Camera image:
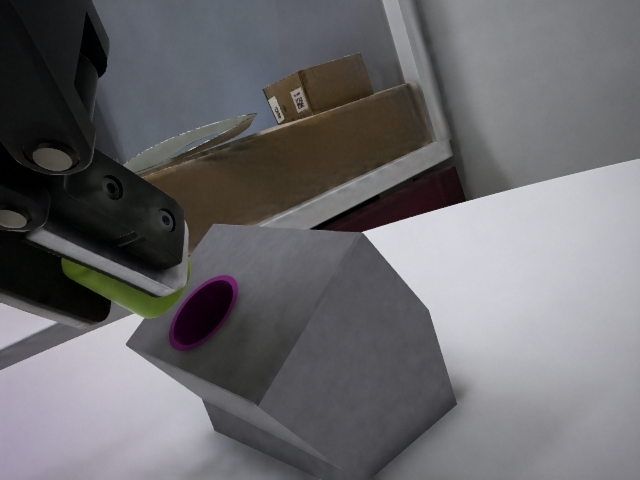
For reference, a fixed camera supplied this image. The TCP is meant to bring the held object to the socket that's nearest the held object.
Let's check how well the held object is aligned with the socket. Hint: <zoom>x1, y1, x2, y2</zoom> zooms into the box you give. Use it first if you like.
<zoom>90, 220, 260, 390</zoom>
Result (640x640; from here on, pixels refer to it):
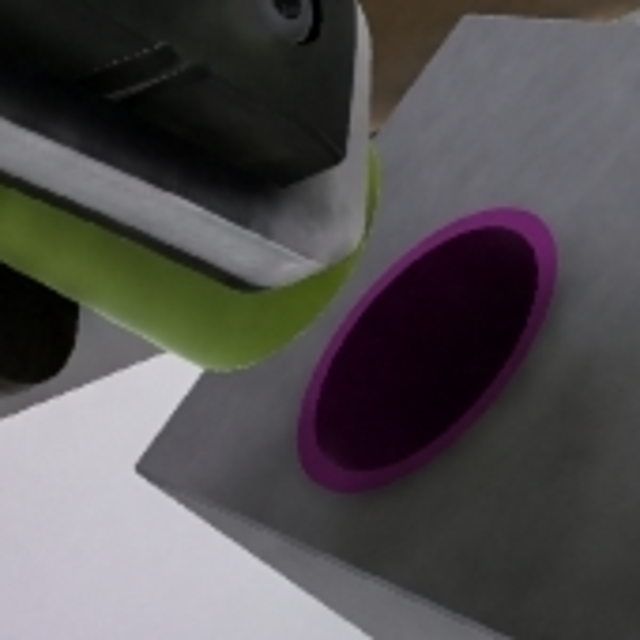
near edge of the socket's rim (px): (483, 392)
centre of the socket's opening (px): (424, 345)

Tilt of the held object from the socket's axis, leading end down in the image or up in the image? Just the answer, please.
up

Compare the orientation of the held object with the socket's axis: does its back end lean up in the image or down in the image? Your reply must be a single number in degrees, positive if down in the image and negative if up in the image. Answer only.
7
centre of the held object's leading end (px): (275, 241)
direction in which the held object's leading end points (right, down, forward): [0.55, 0.49, 0.68]

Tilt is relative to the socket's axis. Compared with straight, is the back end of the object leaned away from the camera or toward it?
Toward the camera

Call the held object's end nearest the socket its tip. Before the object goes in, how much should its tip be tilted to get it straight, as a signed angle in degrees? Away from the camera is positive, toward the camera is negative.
-9°
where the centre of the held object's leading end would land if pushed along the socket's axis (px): (424, 362)
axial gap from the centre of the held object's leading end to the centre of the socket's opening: 15 mm
